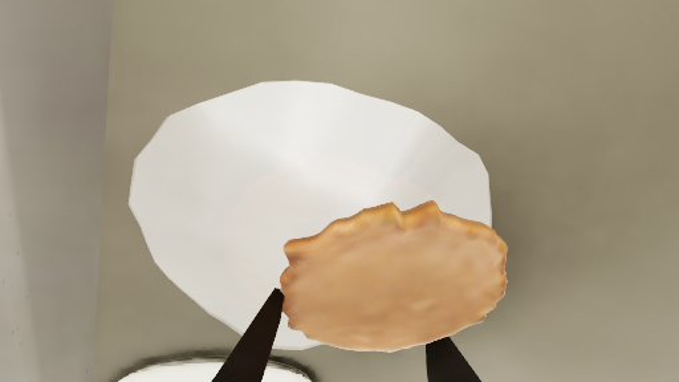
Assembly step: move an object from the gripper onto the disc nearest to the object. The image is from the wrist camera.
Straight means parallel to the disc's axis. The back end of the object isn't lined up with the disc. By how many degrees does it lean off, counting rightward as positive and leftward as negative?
-2°

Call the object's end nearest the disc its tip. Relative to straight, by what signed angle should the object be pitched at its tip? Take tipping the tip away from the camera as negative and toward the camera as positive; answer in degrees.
-5°

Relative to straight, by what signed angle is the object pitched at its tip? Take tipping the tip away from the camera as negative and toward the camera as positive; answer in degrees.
+5°

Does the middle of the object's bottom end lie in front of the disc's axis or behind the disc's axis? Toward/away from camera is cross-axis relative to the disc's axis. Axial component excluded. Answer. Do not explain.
behind
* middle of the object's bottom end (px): (393, 288)
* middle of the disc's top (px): (333, 264)
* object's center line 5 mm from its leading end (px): (395, 298)
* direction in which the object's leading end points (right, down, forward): [-0.09, -0.66, 0.74]
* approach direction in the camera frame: [-0.12, -0.60, 0.79]
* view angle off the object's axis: 57°
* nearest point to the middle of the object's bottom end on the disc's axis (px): (333, 277)
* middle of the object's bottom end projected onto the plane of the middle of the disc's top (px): (391, 275)
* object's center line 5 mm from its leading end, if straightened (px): (395, 297)
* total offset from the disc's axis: 25.9 mm
